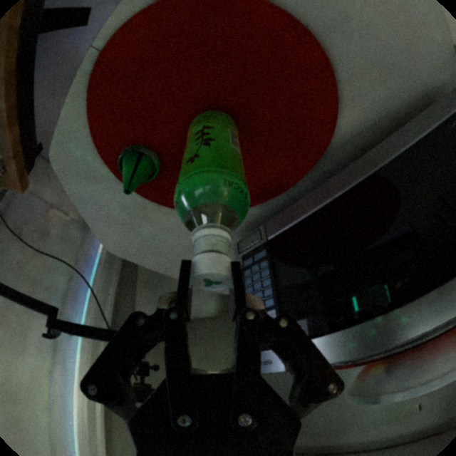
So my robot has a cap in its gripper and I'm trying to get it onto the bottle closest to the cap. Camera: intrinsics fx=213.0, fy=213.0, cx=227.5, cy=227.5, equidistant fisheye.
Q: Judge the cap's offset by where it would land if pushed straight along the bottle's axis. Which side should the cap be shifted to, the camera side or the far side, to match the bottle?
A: The camera side, 3.2 mm.
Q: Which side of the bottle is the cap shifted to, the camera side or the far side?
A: The far side, 3.2 mm.
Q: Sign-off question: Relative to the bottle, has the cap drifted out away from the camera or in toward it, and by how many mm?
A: Out away from the camera, 3.2 mm
